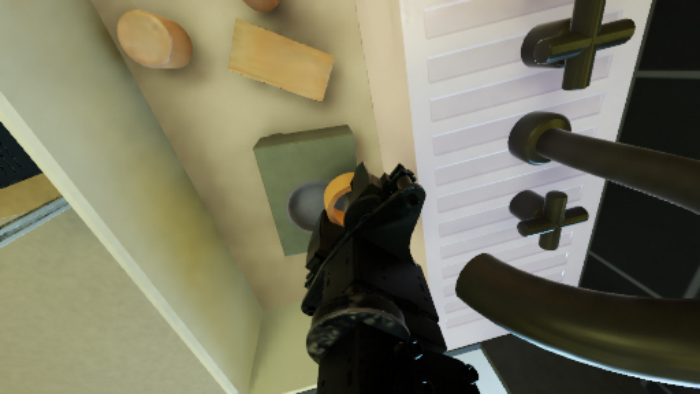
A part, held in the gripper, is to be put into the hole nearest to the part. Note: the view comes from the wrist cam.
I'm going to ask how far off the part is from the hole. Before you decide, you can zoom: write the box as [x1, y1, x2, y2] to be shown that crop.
[230, 90, 430, 290]
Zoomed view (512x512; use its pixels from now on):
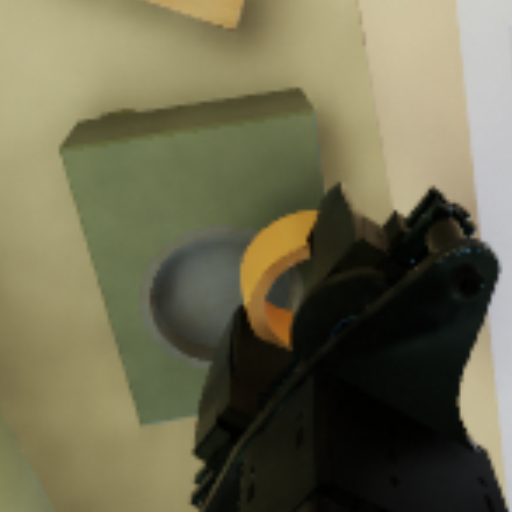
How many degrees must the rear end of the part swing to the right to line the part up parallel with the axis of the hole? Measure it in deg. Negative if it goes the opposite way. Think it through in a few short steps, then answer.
Leading end at x=308, y=269
10 mm back along its center line: x=316, y=290
If it were straight, that would be at x=313, y=284
The difference has a component of 2.3 px to the right
At about 3.54 px/mm, that's 2.3 / 3.54 = 0.6 mm
Its rear end leans asin(0.6 / 10) = 3° that way, so its leading end points to the left
So: -3
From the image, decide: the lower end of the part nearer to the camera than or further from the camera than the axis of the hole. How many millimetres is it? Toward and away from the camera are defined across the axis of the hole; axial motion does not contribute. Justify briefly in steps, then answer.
Leading end at x=308, y=269, hole at x=223, y=301
Gap along the axis ≈ 10.1 mm
Pushed straight in, it lands at x=303, y=255
Its miss has a component of 31.9 px nearer to the camera
Scale that way ≈ 2.89 px/mm
Offset = 31.9 / 2.89 = 11.0 mm
So: Nearer, 11.0 mm
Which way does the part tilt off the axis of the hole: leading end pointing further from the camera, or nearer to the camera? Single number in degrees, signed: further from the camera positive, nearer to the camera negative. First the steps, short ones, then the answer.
If it were straight, the part would be seen about 27° from end-on
It's seen about 39° from end-on
Its rear end leans 39 - 27 = 12° further from the camera, so its leading end points nearer to the camera
So: -12
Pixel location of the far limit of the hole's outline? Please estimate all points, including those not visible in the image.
x=235, y=361
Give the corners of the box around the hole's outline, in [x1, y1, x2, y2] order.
[150, 235, 293, 362]
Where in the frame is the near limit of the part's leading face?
x=302, y=211
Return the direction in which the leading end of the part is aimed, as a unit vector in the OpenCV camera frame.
[-0.22, -0.59, 0.77]
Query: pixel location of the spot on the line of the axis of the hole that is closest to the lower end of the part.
x=223, y=317
